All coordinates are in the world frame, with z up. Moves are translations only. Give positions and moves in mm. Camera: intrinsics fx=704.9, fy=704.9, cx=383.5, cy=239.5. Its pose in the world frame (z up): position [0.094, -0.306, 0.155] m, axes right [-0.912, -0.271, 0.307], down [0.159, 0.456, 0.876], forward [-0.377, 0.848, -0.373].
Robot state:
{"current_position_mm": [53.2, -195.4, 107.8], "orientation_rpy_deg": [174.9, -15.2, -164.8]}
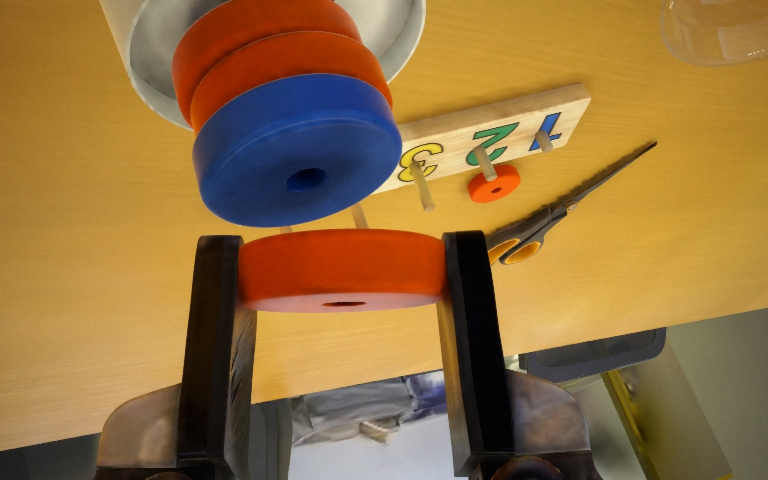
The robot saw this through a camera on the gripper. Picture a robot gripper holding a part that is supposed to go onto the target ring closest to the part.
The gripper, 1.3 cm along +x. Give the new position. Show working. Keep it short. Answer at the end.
Now at [53.2, -195.4, 107.8]
Move by [13.0, 0.0, 0.0]
x: 53.2 + 13.0 = 66.2
y: -195.4 + 0.0 = -195.4
z: 107.8 + 0.0 = 107.8
Final answer: [66.2, -195.4, 107.8]
